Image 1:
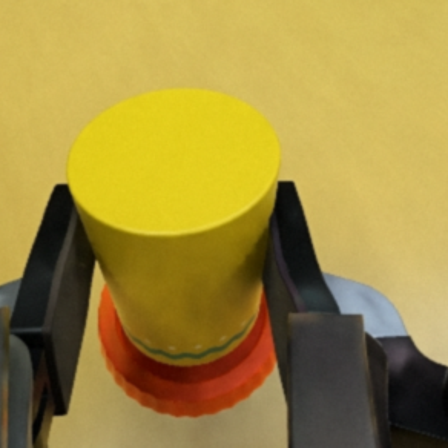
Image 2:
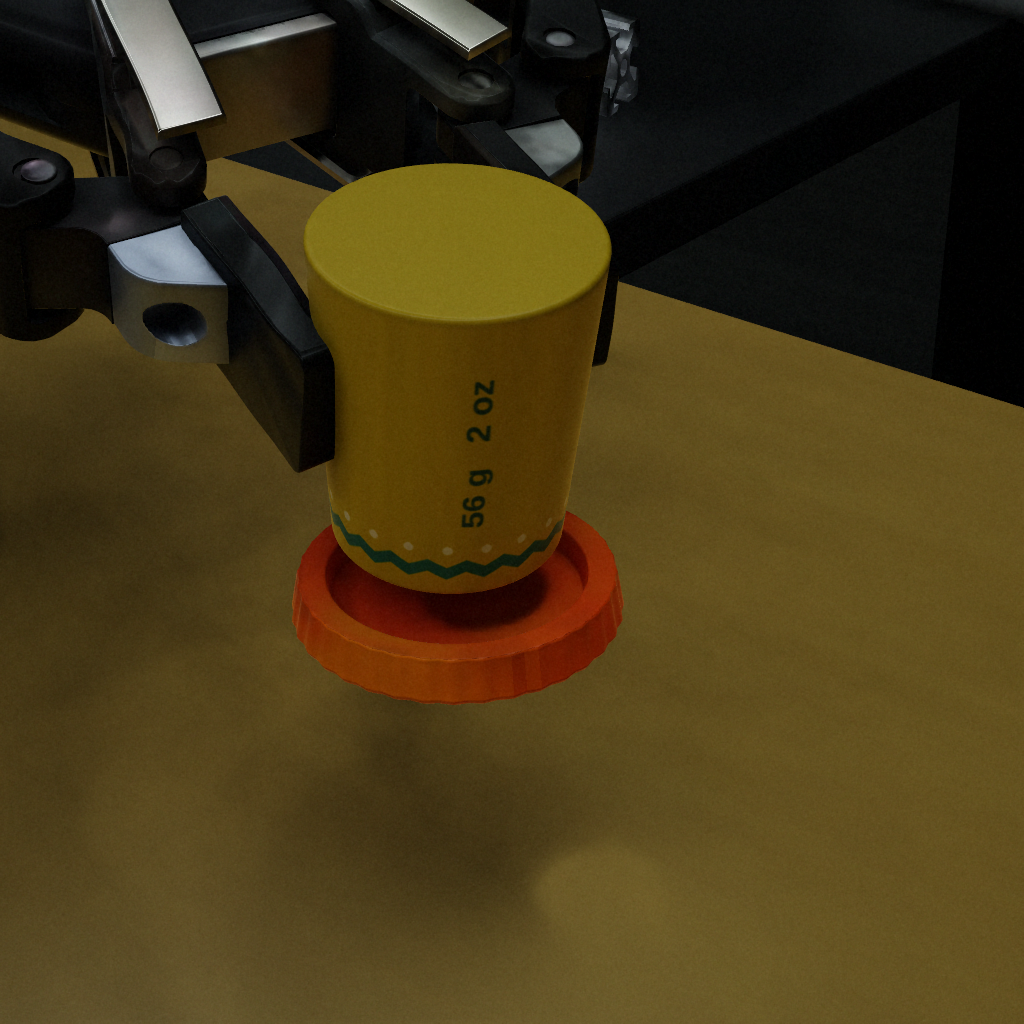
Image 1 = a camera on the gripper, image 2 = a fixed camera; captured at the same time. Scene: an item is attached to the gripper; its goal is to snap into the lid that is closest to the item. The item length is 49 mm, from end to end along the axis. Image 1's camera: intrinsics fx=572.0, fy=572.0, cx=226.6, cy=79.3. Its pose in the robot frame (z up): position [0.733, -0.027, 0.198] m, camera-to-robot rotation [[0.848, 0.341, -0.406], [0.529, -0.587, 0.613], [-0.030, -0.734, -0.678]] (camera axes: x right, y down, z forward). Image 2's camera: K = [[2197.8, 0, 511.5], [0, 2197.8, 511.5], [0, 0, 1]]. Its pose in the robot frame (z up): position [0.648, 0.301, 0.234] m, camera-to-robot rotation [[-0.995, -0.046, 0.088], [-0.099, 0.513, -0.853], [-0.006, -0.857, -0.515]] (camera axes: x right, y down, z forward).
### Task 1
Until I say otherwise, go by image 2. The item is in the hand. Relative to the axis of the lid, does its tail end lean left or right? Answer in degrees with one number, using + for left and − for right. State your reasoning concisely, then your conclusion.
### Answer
Lower end at [447, 521]
30 mm back along its center line: [453, 353]
If it were straight, that would be at [442, 341]
The difference has a component of 10.5 px right
At about 7.07 px/mm, that's 10.5 / 7.07 = 1.5 mm
Its tail end leans asin(1.5 / 30) = 3° that way, so its lower end points left
=> -3
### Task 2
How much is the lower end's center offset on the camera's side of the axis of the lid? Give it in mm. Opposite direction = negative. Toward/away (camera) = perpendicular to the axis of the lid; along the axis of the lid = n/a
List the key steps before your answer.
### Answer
Image 2: lower end at [447, 521], lid at [457, 568]
Image 1: lower end at [190, 297], lid at [191, 301]
Let g be the gap along the axis, d the offset away from image 2's camera, and s the offset to the right in image 2
s ≈ -1.3 mm
In image 2 it looks 7.0 mm out along the axis: 0.84 g + 0.54 d = 7.0
In image 1 it looks 0.8 mm out along the axis: 0.45 g - 0.73 d + 0.51 s = 0.8
Solving: g = 6.9 mm, d = 2.2 mm
=> -2.2
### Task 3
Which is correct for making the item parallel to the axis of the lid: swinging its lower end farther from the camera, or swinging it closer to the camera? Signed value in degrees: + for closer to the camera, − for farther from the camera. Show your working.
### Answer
If it were straight, the item would be seen about 59° from end-on
It's seen about 52° from end-on
Its tail end leans 59 - 52 = 7° closer to the camera, so its lower end points farther from the camera
=> 7
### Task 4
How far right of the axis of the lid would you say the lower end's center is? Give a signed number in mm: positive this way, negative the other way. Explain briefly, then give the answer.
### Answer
Lower end at [447, 521], lid at [457, 568]
Gap along the axis ≈ 6.9 mm
Pushed straight in, it lands at [448, 560]
Its miss has a component of 8.6 px left
Scale that way ≈ 6.65 px/mm
Offset = 8.6 / 6.65 = 1.3 mm
=> -1.3
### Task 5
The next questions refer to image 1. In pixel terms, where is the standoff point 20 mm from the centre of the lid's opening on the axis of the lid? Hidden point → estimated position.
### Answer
[185, 260]
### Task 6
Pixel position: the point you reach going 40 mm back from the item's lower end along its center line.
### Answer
[177, 182]
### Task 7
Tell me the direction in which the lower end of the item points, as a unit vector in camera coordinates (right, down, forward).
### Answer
[0.03, 0.82, 0.58]
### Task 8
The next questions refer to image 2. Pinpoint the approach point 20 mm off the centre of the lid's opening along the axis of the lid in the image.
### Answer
[454, 452]
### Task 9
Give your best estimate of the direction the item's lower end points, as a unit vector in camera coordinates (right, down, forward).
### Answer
[-0.05, 0.79, 0.61]
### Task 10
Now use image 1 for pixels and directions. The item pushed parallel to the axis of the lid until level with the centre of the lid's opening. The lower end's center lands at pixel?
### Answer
[192, 310]
